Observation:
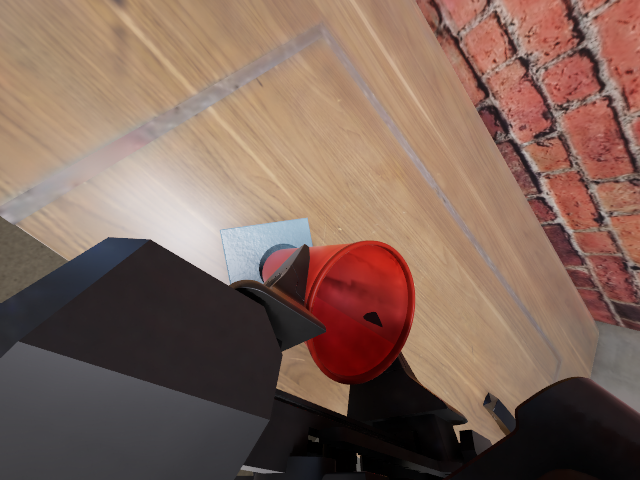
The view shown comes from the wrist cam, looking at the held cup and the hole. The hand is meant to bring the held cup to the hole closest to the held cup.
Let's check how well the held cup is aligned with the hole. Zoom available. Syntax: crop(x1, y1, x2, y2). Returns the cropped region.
crop(230, 190, 420, 380)
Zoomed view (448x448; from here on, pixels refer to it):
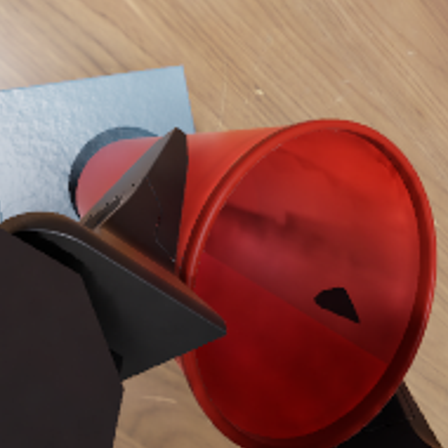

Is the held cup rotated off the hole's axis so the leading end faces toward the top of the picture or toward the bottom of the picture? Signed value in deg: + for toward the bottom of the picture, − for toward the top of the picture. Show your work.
Leading end at (129, 191)
50 mm back along its center line: (172, 211)
If it were straight, that would be at (159, 203)
The difference has a component of 8.8 px toward the bottom of the picture
At about 2.62 px/mm, that's 8.8 / 2.62 = 3.4 mm
Its back end leans asin(3.4 / 50) = 4° that way, so its leading end points toward the top of the picture
Answer: -4

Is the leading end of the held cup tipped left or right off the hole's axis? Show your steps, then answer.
Leading end at (129, 191)
50 mm back along its center line: (172, 211)
If it were straight, that would be at (159, 203)
The difference has a component of 13.2 px right
At about 2.49 px/mm, that's 13.2 / 2.49 = 5.3 mm
Its back end leans asin(5.3 / 50) = 6° that way, so its leading end points left
Answer: Left

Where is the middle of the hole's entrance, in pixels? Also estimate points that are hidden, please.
(127, 182)

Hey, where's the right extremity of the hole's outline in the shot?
(181, 181)

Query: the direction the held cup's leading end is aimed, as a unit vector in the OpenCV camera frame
[-0.49, -0.01, 0.87]

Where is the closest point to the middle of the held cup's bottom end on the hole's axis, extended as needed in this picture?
(132, 184)

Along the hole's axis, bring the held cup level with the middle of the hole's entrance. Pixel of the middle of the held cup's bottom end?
(125, 189)
